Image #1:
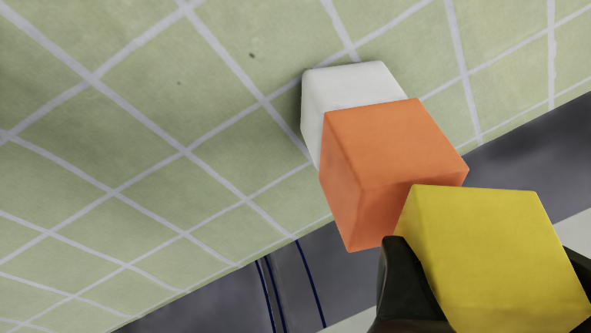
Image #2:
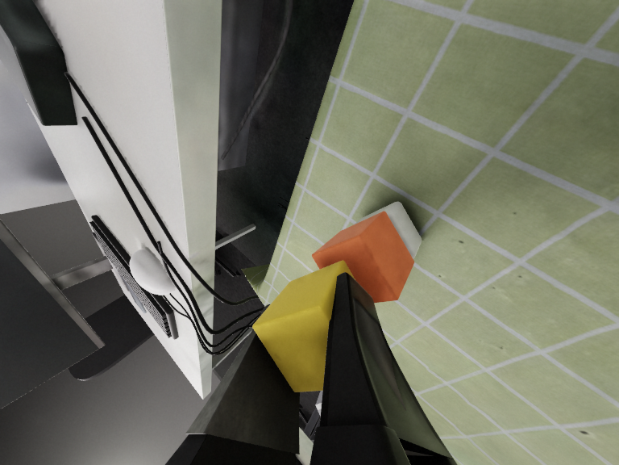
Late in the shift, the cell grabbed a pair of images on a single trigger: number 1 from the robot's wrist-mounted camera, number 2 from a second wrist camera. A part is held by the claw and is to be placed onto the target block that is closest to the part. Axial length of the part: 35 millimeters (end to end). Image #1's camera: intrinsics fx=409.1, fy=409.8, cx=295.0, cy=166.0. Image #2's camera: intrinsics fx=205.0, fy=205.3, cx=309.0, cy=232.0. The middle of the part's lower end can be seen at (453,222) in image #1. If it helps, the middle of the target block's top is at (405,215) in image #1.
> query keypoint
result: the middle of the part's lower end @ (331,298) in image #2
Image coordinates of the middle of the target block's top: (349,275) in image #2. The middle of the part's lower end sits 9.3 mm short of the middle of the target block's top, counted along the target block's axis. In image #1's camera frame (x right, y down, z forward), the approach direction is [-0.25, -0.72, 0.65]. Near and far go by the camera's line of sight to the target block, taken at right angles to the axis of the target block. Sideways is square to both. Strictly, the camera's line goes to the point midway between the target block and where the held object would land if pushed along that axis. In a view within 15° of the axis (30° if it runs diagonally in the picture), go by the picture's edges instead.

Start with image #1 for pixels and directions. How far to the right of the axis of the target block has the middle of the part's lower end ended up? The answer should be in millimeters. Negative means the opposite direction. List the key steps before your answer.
Leading end at (453,222), target block at (405,215)
Gap along the axis ≈ 9.3 mm
Pushed straight on, it lands at (439,198)
Its miss has a component of 37.5 px to the right
Scale that way ≈ 3.21 px/mm
Offset = 37.5 / 3.21 = 11.7 mm
Answer: +11.7
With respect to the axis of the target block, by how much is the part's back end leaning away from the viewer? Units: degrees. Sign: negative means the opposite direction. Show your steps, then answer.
If it were straight, the part would be seen about 65° from end-on
It's seen about 56° from end-on
Its back end leans 65 - 56 = 9° toward the viewer, so its leading end points away from the viewer
Answer: -9
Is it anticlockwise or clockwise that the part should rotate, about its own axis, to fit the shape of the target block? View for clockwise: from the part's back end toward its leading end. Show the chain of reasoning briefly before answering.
Across its leading end, its midline runs from (397,219) to (510,225)
Matched to the target block, that would run from (396,220) to (511,224)
So it's rolled about 2° clockwise
Answer: anticlockwise
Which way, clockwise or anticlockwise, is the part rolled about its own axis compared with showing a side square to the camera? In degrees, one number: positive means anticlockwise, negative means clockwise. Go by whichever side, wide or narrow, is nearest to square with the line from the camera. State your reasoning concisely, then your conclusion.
Across its leading end, its midline runs from (397,219) to (510,225)
Square to the camera, that would run from (397,234) to (515,209)
So it's rolled about 27° clockwise
Answer: -27
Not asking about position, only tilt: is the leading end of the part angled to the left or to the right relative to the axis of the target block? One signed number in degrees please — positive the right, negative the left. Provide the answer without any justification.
+13
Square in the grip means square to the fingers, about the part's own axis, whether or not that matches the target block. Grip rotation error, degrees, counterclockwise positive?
-3°
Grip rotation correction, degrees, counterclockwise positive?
+3°
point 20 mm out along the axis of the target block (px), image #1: (434,270)
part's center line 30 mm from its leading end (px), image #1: (482,319)
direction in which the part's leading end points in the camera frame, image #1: [0.03, -0.72, 0.69]
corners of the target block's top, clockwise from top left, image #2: (309,255), (359,234), (398,301), (341,307)
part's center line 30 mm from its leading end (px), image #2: (310,344)
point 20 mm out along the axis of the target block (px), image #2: (329,300)
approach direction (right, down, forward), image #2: [0.58, -0.39, 0.72]
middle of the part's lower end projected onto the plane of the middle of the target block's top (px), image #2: (339,287)
